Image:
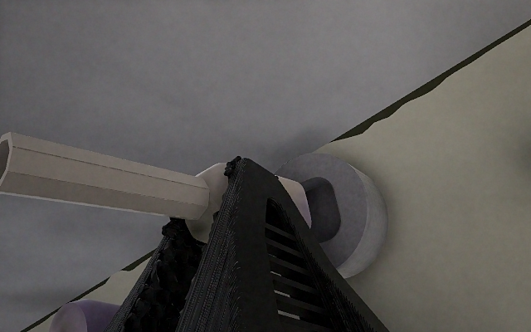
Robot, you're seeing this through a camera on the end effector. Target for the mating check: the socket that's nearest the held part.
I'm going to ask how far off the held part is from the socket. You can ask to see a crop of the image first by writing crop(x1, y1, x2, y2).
crop(50, 22, 360, 332)
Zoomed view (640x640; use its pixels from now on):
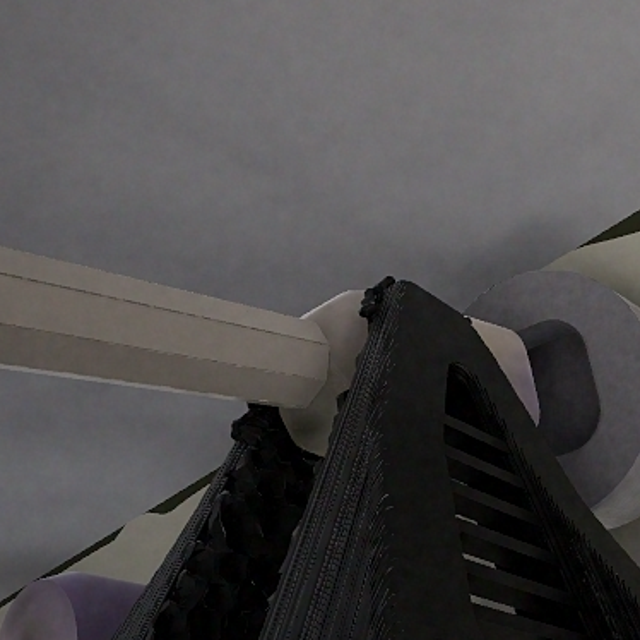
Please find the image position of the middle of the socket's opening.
[531, 393]
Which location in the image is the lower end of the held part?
[490, 400]
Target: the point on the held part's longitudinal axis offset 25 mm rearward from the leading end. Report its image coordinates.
[389, 381]
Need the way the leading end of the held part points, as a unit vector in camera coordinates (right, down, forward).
[0.65, 0.21, 0.73]
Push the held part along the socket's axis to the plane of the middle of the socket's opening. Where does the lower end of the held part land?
[498, 402]
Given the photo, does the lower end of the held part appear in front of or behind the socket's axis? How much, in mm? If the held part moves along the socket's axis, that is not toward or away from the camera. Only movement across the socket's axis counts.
5.9 mm behind
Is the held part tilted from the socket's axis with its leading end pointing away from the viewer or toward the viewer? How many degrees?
5° toward
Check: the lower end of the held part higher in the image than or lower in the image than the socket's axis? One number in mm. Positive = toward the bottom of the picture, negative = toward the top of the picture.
3.3
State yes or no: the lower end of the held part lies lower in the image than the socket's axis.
yes
